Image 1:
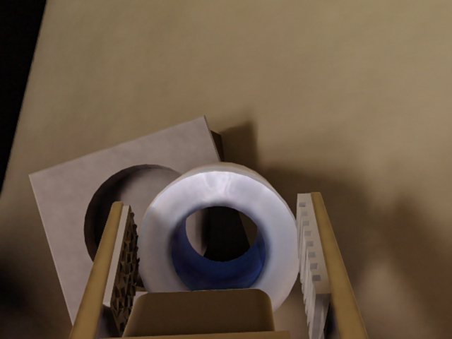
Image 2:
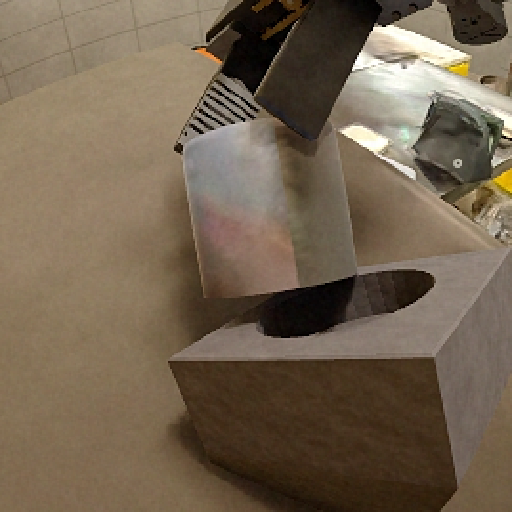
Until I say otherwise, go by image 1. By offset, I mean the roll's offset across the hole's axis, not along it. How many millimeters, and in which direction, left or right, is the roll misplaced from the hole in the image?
33.5 mm, right

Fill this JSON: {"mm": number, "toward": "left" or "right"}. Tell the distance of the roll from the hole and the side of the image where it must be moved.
{"mm": 33.5, "toward": "left"}

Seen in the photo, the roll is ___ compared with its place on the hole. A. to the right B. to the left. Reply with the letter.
A

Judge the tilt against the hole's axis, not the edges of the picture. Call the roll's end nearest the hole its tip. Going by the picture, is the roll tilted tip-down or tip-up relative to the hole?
tip-up

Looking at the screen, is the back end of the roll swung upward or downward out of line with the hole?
downward
